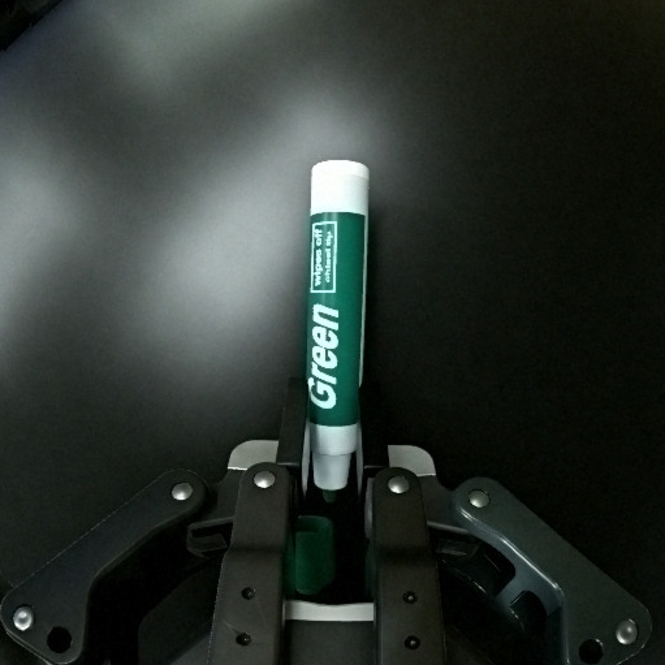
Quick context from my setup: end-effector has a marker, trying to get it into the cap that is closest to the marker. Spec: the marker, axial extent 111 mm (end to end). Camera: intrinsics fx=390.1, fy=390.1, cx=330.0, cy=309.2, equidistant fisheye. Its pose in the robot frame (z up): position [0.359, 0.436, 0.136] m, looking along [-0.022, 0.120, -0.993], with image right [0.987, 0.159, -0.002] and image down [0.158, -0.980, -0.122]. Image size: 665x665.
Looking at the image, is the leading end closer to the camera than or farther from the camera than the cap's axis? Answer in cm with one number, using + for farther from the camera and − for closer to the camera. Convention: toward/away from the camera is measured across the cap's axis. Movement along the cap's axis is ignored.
+0.33

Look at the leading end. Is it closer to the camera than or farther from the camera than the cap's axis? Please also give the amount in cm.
0.33 cm farther

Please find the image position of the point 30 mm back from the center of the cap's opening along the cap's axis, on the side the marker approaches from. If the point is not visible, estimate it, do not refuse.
[304, 440]

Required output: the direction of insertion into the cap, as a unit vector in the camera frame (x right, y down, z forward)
[0.04, 0.99, -0.12]

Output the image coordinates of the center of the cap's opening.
[309, 523]

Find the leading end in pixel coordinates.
[330, 501]

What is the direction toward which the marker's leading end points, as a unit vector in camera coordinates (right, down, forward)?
[-0.03, 1.00, 0.01]

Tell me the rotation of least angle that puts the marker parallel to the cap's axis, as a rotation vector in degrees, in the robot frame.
[-8, -2, 4]

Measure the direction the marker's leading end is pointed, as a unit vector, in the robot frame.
[0.13, -0.98, -0.14]

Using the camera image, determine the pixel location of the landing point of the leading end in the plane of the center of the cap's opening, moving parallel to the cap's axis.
[331, 519]

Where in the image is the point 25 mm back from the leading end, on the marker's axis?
[332, 434]

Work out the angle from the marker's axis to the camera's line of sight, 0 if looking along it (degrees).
61.1

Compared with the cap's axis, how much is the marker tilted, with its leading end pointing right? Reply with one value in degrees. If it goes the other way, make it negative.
-3.8

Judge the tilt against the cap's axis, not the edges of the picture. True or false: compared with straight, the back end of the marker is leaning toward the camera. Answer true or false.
true

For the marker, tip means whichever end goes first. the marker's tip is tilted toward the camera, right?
no

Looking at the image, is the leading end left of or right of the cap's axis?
Right

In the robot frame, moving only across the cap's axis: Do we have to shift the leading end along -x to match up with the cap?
Yes

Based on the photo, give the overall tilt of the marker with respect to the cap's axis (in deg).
9.0
